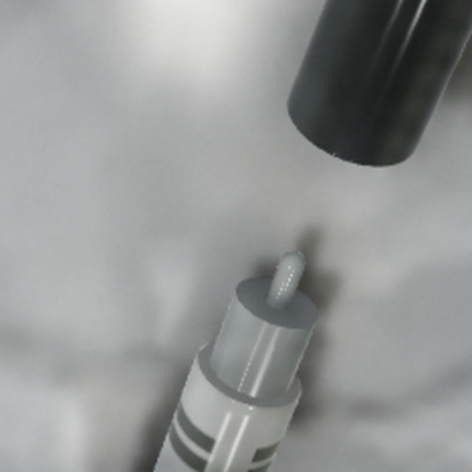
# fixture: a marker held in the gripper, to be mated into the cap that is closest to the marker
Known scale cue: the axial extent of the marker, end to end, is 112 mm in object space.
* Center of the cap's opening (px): (352, 120)
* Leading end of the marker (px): (296, 252)
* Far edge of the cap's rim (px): (366, 87)
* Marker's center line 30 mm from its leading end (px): (225, 433)
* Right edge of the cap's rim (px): (414, 146)
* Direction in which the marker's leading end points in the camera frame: [0.31, -0.86, -0.41]
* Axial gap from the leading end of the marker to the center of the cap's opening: 25.6 mm
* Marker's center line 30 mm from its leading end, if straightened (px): (234, 396)
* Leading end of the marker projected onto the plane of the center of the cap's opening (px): (364, 94)
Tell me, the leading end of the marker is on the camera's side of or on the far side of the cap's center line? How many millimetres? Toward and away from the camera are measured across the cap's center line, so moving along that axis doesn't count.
Far side, 5.8 mm
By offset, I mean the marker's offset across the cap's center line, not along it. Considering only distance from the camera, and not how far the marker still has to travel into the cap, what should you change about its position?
Move it closer to the camera
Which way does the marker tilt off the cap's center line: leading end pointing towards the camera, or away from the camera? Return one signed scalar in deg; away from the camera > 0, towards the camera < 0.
+15
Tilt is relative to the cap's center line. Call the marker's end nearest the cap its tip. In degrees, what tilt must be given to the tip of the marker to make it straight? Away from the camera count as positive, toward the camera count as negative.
-15°
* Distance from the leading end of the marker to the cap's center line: 5.8 mm
